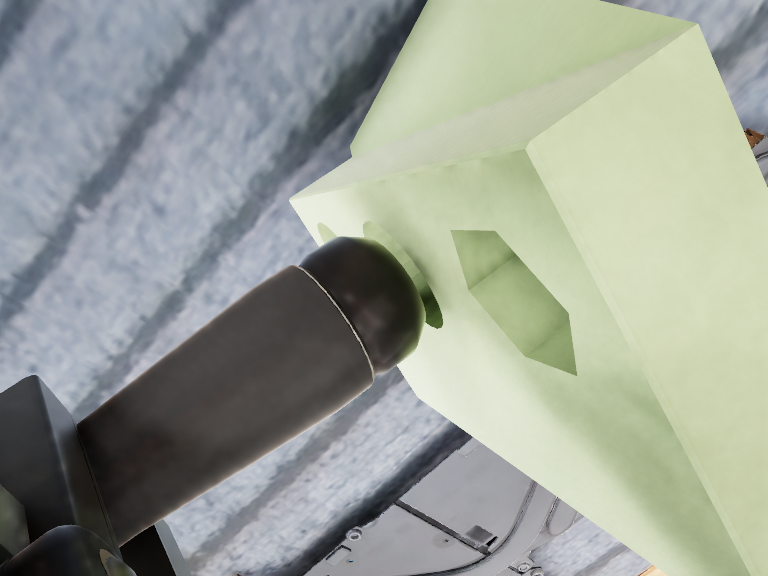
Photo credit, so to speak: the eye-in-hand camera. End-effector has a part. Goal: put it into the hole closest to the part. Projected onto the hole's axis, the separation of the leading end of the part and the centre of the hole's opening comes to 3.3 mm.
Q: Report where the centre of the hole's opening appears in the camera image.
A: (401, 275)
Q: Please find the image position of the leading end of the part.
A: (399, 277)
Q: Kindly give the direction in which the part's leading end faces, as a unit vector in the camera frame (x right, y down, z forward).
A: [0.78, -0.54, 0.32]
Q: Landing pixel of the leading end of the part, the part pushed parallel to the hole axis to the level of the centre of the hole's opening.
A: (416, 265)
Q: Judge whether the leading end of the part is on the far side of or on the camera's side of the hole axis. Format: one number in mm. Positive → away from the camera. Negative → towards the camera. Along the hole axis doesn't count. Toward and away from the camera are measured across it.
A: -11
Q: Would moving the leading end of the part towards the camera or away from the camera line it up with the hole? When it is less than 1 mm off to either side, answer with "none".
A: away
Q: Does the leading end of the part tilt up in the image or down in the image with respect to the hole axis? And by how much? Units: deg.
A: 1° down
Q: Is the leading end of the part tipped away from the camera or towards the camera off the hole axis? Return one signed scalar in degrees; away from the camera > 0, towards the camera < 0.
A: 7
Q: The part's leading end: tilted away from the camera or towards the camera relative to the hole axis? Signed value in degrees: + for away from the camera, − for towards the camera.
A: 7
